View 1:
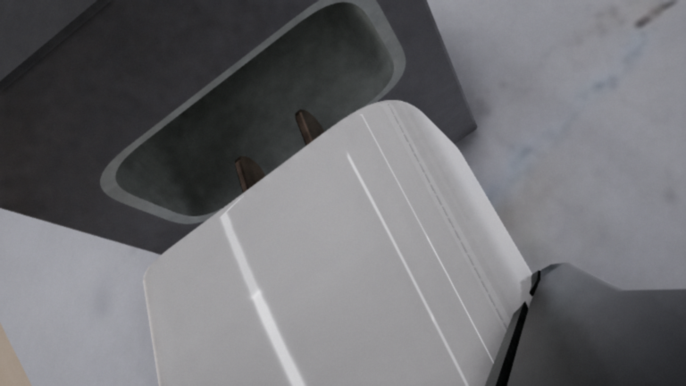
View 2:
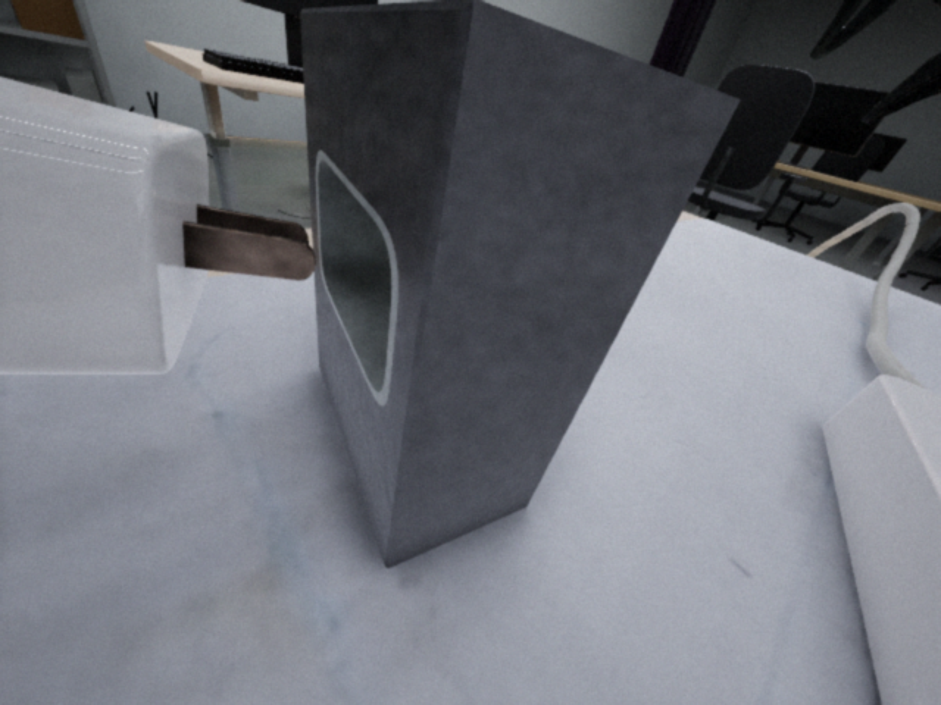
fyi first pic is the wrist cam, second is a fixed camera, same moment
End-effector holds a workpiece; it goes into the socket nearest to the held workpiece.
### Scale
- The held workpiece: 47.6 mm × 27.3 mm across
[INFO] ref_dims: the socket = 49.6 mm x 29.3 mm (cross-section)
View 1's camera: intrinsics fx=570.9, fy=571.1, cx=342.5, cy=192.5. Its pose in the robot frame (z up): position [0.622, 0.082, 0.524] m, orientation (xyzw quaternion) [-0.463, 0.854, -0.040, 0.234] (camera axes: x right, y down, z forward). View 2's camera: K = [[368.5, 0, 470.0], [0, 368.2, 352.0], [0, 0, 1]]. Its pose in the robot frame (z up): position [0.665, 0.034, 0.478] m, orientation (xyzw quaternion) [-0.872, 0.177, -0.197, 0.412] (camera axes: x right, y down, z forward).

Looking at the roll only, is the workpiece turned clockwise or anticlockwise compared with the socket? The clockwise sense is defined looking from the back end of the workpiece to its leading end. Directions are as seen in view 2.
Anticlockwise

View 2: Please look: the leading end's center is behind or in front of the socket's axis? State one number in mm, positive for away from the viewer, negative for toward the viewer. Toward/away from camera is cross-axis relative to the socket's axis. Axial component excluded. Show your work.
View 2: leading end at (311, 252), socket at (345, 266)
View 1: leading end at (275, 136), socket at (263, 123)
Let g be the gap along the axis, d the offset away from view 2's camera, and s the offset downward in view 2
s ≈ -2.7 mm
In view 2 it looks 5.4 mm out along the axis: 0.98 g + 0.22 d = 5.4
In view 1 it looks 0.6 mm across the axis (right is positive): -0.78 d + 0.62 s = 0.6
Solving: g = 6.2 mm, d = -2.9 mm
Answer: -2.9

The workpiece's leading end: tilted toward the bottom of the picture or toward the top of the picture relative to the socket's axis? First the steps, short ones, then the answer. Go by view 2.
Leading end at (311, 252)
30 mm back along its center line: (69, 214)
If it were straight, that would be at (73, 254)
The difference has a component of 42.0 px toward the top of the picture
At about 8.09 px/mm, that's 42.0 / 8.09 = 5.2 mm
Its back end leans asin(5.2 / 30) = 10° that way, so its leading end points toward the bottom of the picture
Answer: Down
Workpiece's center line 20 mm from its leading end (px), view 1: (311, 236)
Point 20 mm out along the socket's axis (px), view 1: (314, 214)
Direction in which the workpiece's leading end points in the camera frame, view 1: [-0.32, -0.78, 0.54]
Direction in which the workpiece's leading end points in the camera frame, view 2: [0.86, 0.03, 0.50]
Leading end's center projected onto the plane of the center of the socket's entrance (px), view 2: (347, 251)
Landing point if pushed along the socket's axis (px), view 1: (260, 110)
